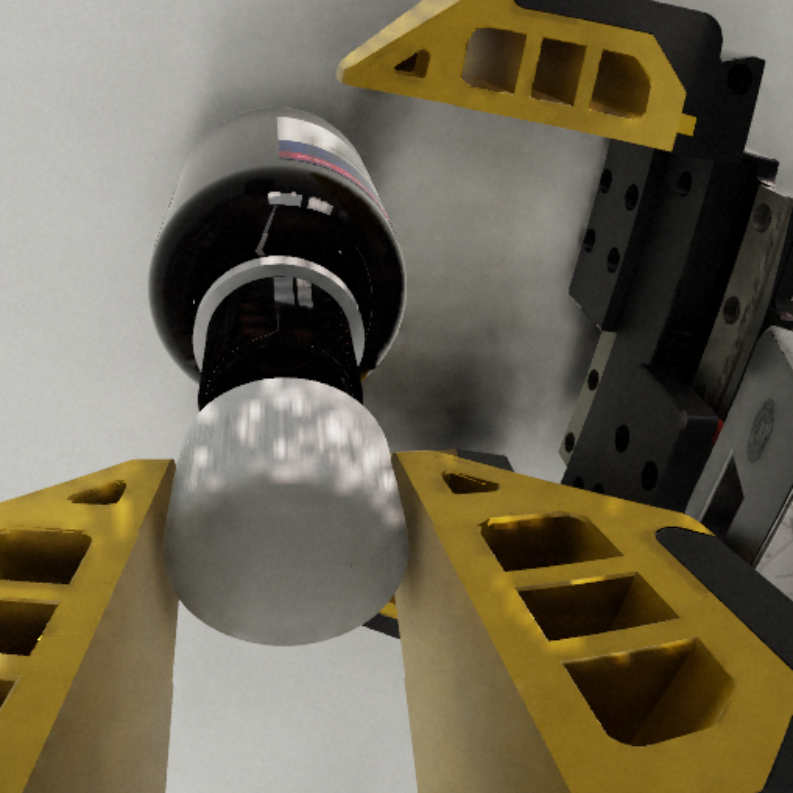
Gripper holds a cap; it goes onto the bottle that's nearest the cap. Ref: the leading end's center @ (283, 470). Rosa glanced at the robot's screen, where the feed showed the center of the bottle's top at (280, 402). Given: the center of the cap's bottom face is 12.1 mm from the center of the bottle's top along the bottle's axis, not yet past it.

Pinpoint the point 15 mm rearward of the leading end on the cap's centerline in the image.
(285, 542)

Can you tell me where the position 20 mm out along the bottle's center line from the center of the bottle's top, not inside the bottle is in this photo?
(283, 491)

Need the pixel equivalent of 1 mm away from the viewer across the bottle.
6.0

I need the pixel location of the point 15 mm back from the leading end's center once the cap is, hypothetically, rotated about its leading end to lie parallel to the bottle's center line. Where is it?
(286, 548)

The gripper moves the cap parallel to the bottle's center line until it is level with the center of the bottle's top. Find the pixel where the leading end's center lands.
(282, 419)

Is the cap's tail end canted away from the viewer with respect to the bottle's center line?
no

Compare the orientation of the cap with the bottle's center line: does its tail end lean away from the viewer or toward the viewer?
toward

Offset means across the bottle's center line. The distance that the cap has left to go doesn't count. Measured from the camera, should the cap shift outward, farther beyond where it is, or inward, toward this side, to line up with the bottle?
Inward

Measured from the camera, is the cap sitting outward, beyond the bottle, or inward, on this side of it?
Outward

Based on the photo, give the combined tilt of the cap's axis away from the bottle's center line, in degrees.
3.4°
